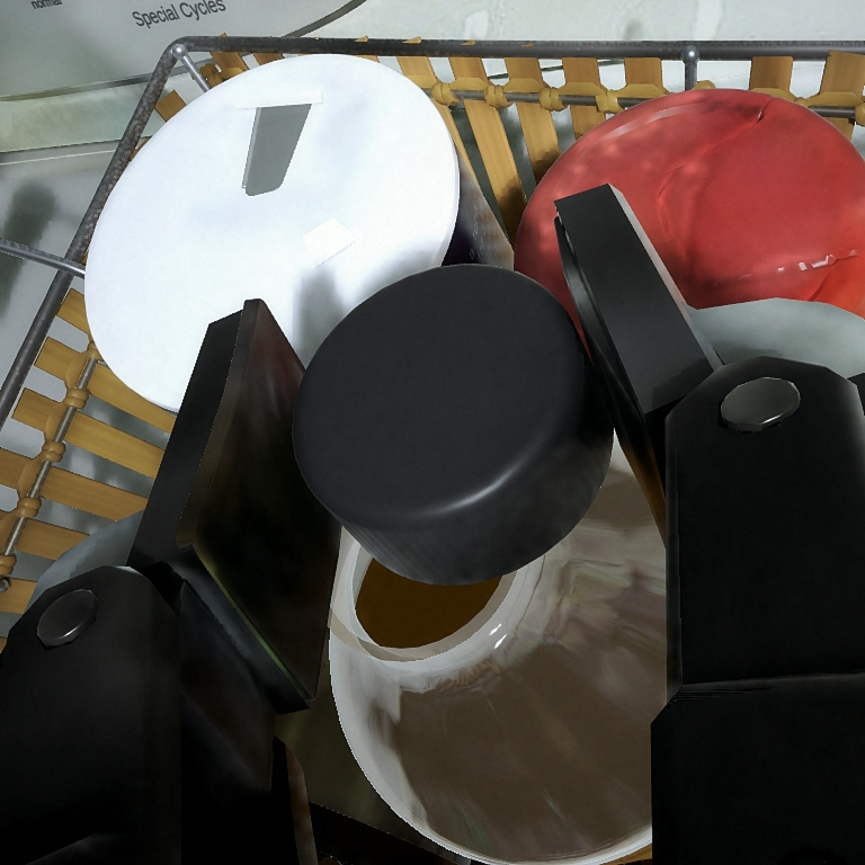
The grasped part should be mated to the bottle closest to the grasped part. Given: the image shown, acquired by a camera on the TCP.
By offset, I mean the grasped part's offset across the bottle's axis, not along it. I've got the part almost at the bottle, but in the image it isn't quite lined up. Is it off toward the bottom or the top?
top

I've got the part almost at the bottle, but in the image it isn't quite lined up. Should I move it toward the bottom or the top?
bottom

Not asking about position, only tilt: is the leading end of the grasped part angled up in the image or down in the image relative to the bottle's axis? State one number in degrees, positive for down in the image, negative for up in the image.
9

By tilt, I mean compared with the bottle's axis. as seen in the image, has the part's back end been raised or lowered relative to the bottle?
it's been raised.

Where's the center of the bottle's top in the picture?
(410, 541)

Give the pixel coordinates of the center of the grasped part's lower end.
(473, 451)

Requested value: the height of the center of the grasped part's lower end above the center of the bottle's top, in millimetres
7.7 mm

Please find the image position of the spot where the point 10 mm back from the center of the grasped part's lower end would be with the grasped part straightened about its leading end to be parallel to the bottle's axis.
(441, 413)

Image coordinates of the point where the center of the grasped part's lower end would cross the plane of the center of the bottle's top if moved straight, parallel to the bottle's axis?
(494, 477)

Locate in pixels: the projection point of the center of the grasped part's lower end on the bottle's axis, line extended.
(383, 520)
